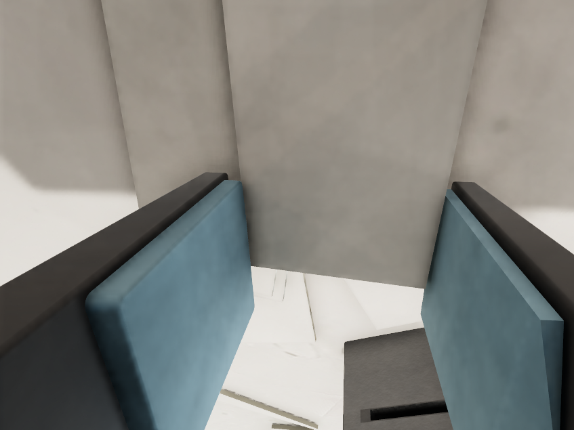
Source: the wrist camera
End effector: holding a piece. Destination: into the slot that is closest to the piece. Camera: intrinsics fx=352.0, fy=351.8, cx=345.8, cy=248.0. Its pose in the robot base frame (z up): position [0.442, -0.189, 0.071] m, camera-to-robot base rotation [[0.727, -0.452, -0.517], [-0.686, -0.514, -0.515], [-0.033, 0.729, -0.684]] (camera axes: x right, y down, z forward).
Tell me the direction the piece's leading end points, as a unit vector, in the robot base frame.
[-0.69, -0.67, 0.27]
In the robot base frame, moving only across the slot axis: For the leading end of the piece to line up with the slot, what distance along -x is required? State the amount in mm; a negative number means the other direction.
-2.1
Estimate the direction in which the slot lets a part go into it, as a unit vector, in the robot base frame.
[-0.38, -0.93, 0.00]
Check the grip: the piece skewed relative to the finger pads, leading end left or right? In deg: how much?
1° left
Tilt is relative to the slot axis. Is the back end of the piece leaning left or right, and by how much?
Right, 24°
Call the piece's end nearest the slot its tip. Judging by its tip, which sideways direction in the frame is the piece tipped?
Left
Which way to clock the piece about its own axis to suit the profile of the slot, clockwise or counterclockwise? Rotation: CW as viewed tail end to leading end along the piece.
counterclockwise
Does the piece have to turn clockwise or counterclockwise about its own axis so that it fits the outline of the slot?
counterclockwise
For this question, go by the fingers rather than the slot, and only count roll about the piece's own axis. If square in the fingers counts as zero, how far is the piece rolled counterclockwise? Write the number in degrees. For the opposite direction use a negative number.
-7
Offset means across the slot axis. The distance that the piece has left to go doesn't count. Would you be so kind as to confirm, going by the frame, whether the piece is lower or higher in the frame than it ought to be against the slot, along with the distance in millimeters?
Higher, 3.5 mm
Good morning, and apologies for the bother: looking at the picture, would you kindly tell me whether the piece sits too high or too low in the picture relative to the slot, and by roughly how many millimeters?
Too high, by 3.5 mm
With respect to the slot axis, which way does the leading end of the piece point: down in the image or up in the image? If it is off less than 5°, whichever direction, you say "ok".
down
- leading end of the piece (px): (336, 274)
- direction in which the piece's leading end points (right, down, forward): [-0.06, 0.86, 0.51]
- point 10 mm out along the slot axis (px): (416, 397)
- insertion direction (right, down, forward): [0.36, 0.65, 0.67]
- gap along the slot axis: 71.3 mm
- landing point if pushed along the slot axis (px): (416, 398)
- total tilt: 29°
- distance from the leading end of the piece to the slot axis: 4.1 mm
